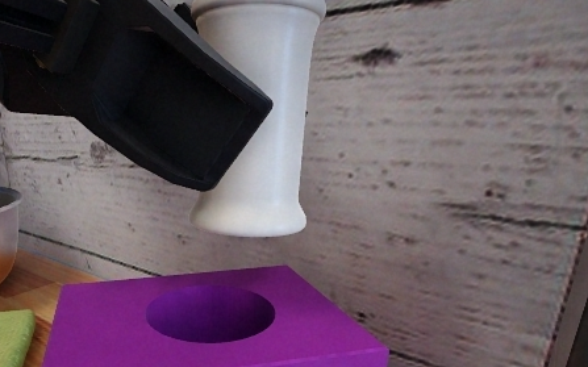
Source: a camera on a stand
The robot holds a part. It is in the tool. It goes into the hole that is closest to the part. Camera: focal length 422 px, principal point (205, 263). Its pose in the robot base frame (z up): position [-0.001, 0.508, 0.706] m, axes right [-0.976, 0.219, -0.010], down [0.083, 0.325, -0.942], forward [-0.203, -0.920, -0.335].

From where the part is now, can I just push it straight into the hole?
Not yet. Tilt the part's upper end 3° nearer to the camera, pivoting on its leading end. Shift the part 9.1 mm to the left and 10.7 mm nearer to the camera. Then push it straight in.
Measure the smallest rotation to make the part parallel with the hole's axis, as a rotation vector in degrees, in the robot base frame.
[-2, 3, 0]
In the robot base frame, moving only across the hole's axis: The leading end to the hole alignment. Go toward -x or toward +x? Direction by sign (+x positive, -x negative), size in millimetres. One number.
11.7
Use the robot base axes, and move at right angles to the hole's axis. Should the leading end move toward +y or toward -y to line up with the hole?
+y
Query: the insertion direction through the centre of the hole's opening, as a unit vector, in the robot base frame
[0.00, 0.00, -1.00]
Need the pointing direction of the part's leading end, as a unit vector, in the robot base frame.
[0.04, 0.04, -1.00]
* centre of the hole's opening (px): (210, 310)
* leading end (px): (246, 224)
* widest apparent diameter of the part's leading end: 117 px
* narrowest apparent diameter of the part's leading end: 24 px
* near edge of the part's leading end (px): (248, 238)
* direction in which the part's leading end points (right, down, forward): [-0.02, 0.96, 0.29]
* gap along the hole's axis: 19.6 mm
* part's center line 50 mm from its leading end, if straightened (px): (251, 5)
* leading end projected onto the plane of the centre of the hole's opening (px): (244, 293)
